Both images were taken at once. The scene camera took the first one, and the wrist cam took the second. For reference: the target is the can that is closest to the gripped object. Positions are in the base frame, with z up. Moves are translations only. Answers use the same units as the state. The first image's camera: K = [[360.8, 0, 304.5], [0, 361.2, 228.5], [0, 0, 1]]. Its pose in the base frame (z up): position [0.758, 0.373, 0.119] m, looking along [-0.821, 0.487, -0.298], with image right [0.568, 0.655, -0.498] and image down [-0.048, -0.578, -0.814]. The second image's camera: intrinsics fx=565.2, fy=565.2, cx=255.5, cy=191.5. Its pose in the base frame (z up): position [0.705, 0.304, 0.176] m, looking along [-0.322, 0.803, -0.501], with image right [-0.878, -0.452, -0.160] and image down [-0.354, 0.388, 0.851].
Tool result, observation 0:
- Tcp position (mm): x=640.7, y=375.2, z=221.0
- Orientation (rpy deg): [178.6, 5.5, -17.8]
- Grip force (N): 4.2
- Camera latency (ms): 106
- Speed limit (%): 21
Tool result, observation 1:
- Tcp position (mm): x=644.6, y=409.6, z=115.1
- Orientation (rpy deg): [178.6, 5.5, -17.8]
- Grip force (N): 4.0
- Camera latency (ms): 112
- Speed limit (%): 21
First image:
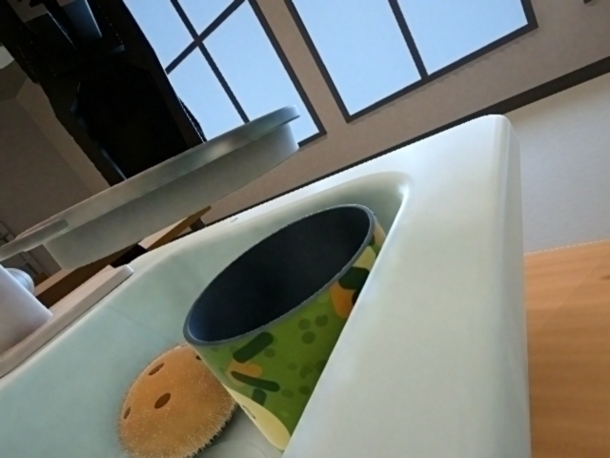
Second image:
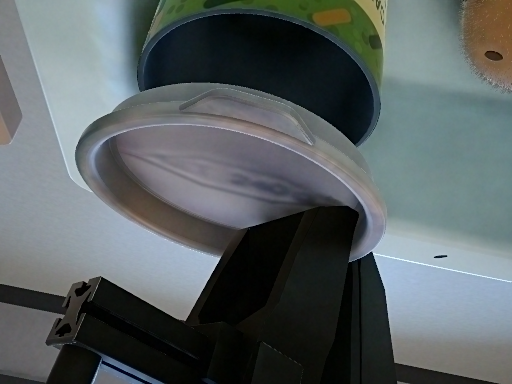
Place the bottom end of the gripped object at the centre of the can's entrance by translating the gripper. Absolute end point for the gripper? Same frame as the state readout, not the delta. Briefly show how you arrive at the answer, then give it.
Now at x=644.6, y=409.6, z=115.1
Move by x=-5.2, y=12.0, z=-28.8
x: 644.6 - 5.2 = 639.4
y: 409.6 + 12.0 = 421.6
z: 115.1 - 28.8 = 86.3
=> x=639.4, y=421.6, z=86.3
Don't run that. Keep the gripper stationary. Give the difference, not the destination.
x=0.0, y=0.0, z=0.0
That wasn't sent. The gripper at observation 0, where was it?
x=640.7, y=375.2, z=221.0
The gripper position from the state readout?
x=644.6, y=409.6, z=115.1
